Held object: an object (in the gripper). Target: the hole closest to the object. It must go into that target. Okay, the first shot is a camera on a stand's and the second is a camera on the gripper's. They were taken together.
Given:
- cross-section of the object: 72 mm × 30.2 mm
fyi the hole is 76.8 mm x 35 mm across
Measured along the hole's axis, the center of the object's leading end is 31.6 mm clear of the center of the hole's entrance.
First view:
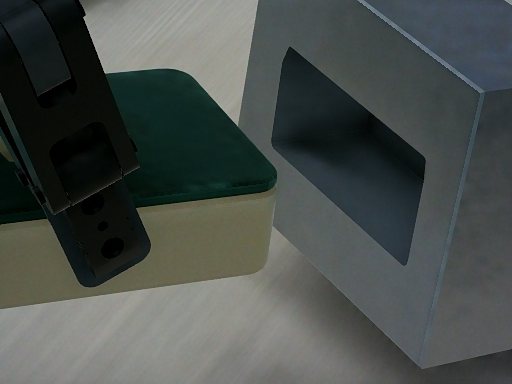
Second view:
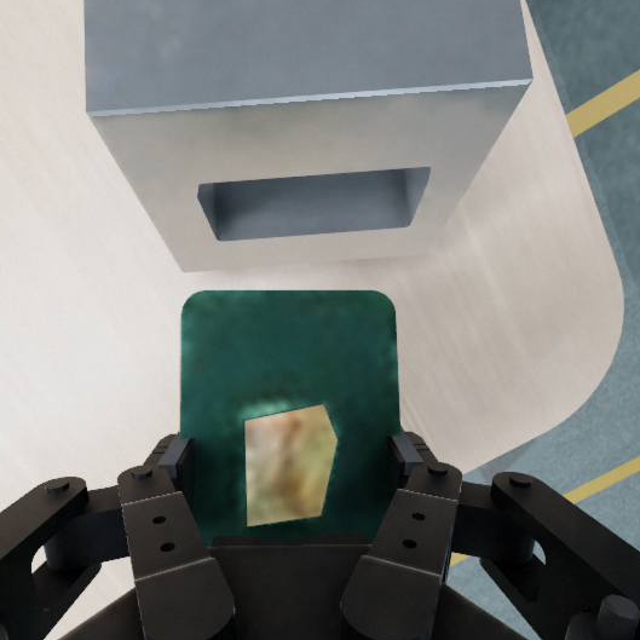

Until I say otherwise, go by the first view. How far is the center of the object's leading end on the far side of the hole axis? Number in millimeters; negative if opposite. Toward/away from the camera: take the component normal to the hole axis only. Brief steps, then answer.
The first view: leading end at (229, 163), hole at (343, 151)
The second view: leading end at (287, 302), hole at (313, 208)
Let g be the gap along the axis, d the offset away from the first view's camera, and s the offset downward in the first view
s ≈ -1.5 mm
In the first view it looks 33.4 mm out along the axis: 0.83 g + 0.55 d = 33.4
In the second view it looks -12.0 mm across the axis (right is positive): -0.88 d + 0.47 s = -12.0
Solving: g = 31.7 mm, d = 12.8 mm
Answer: +12.8
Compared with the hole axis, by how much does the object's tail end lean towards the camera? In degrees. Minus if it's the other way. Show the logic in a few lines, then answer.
Leading end at (229, 163)
50 mm back along its center line: (71, 181)
If it were straight, that would be at (75, 186)
The difference has a component of 4.5 px away from the camera
At about 1.55 px/mm, that's 4.5 / 1.55 = 2.9 mm
Its tail end leans asin(2.9 / 50) = 3° that way, so its leading end points towards the camera
Answer: -3
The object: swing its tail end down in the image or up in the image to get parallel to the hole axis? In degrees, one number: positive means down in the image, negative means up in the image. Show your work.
Leading end at (229, 163)
50 mm back along its center line: (71, 181)
If it were straight, that would be at (75, 186)
The difference has a component of 5.3 px up in the image
At about 3.58 px/mm, that's 5.3 / 3.58 = 1.5 mm
Its tail end leans asin(1.5 / 50) = 2° that way, so its leading end points down in the image
Answer: +2
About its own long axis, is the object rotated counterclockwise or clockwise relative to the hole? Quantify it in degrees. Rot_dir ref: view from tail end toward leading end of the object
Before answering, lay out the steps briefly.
Across its leading end, its midline runs from (222, 207) to (237, 119)
Matched to the hole, that would run from (222, 207) to (236, 118)
So it's rolled about 1° clockwise
Answer: Clockwise, 1°
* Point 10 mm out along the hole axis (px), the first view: (315, 156)
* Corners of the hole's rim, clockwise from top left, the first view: (285, 42), (429, 160), (405, 268), (268, 144)
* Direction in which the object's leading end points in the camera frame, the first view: [0.88, -0.11, 0.46]
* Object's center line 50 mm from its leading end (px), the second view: (289, 443)
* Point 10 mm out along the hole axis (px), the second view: (315, 234)
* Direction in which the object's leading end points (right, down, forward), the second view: [-0.02, -0.99, 0.13]
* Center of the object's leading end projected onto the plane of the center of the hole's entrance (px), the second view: (281, 219)
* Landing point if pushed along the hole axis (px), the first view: (319, 150)
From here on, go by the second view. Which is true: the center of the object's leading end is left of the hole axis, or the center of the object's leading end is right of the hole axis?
Left
